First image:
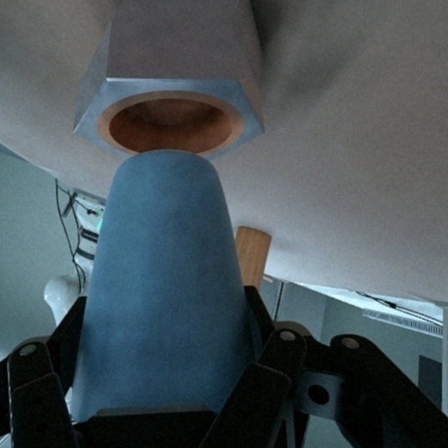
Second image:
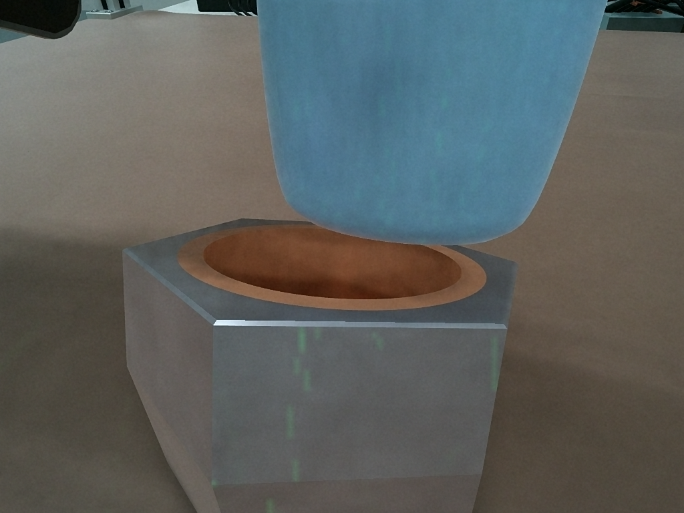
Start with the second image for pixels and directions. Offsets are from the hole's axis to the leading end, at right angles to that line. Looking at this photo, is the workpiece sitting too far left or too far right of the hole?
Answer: It's sitting too far right.

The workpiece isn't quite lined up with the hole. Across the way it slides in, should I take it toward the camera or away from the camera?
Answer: away

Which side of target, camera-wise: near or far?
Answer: Near.
